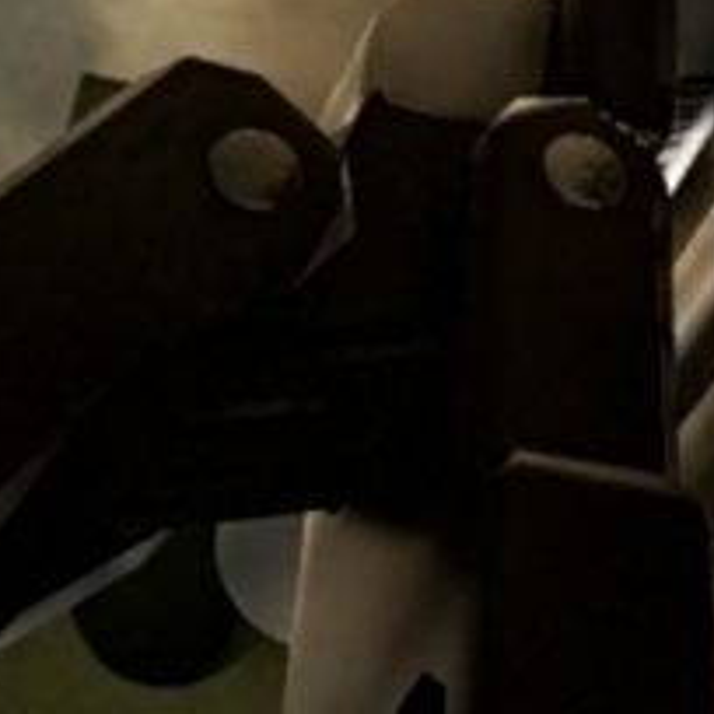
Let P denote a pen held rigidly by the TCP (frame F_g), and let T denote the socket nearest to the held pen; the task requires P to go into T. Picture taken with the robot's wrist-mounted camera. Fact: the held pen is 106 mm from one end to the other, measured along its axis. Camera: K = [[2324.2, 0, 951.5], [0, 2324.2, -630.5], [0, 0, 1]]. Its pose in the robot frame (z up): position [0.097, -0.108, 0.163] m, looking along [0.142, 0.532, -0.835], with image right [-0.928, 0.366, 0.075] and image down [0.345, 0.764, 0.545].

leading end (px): (316, 552)
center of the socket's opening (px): (182, 562)
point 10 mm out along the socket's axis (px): (204, 548)
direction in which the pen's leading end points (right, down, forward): [-0.47, 0.80, 0.37]
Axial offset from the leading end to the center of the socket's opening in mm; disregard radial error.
Hard to tell when looking along the axis: roughly 0 to 21 mm. A look from the side would help.
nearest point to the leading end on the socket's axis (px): (198, 553)
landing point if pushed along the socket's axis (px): (298, 561)
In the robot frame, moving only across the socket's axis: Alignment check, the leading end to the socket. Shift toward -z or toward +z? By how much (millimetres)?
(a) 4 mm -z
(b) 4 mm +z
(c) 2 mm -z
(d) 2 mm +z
d
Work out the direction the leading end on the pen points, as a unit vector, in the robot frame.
[0.77, 0.63, 0.09]
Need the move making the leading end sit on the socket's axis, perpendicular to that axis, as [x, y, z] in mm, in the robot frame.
[7.2, -6.9, 1.6]
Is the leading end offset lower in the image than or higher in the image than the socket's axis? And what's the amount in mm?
higher, 1 mm
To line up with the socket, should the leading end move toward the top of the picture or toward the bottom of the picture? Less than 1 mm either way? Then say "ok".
ok
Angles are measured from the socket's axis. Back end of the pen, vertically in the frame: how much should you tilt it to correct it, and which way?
27°, down
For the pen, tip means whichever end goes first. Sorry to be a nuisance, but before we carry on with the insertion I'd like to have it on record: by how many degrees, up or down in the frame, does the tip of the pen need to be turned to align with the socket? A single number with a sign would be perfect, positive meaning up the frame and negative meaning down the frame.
+27°
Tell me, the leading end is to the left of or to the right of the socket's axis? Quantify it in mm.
right, 10 mm
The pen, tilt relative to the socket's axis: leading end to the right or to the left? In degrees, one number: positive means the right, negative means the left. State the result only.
-6
